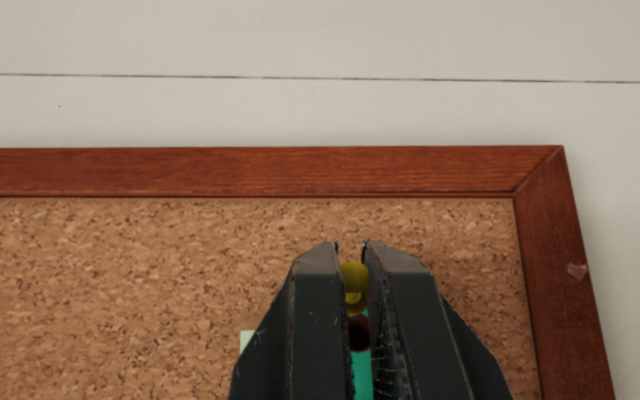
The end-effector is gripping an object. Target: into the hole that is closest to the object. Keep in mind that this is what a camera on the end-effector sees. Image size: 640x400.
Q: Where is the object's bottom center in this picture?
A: (351, 317)

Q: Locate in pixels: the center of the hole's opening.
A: (357, 332)

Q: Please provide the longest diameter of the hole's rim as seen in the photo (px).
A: 36

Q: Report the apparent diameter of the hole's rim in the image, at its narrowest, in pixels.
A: 34

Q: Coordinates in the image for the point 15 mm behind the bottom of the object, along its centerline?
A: (352, 292)

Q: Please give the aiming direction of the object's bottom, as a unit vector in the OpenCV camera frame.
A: [0.04, 0.56, 0.83]

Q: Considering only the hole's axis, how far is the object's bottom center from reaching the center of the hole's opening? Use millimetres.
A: Hard to tell from nearly end-on: roughly 2 to 16 mm. A side view would help.

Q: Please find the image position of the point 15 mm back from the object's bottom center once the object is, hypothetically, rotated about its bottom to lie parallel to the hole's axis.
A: (351, 304)

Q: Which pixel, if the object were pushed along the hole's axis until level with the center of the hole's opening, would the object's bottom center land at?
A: (350, 321)

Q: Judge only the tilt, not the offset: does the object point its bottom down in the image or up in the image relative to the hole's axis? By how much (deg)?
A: 9.7° down

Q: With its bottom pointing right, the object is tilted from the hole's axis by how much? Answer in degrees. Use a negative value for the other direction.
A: -0.5

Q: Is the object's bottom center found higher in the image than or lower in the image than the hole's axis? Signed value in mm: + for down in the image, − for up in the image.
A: -3

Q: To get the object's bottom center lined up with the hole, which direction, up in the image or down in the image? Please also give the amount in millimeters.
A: 3 mm down
